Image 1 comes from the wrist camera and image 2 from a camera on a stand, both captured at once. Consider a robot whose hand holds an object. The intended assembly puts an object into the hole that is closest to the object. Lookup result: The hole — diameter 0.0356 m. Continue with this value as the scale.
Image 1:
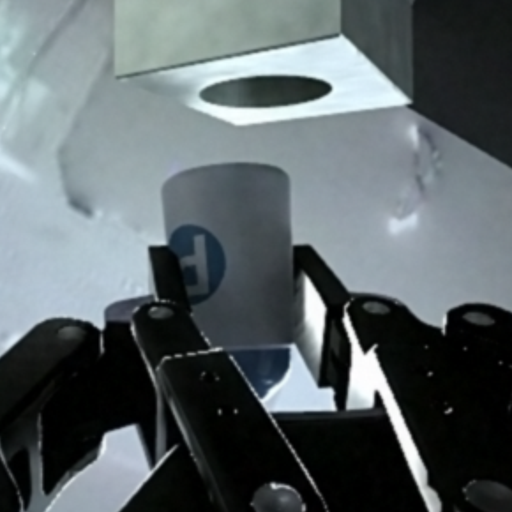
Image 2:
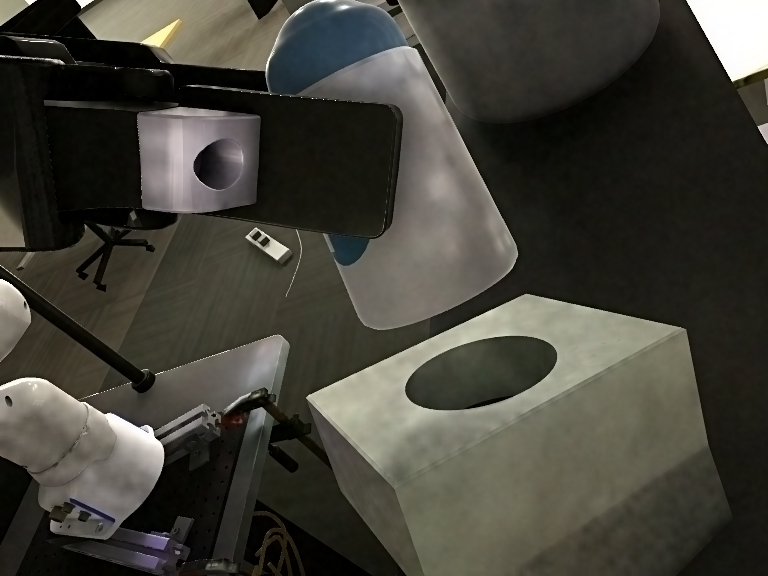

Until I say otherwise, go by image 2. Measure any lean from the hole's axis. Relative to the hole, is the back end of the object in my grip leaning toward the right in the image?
No
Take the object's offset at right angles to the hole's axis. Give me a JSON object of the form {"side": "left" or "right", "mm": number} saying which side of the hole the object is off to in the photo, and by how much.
{"side": "left", "mm": 3.0}
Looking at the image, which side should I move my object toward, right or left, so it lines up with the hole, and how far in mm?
Right, 3.0 mm
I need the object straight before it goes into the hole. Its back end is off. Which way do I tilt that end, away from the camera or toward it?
Toward the camera.
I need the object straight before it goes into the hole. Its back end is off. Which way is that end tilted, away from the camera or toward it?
Away from the camera.
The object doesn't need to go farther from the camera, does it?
Yes, it does.
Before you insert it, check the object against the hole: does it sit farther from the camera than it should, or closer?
Closer
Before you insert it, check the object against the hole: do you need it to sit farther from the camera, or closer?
Farther
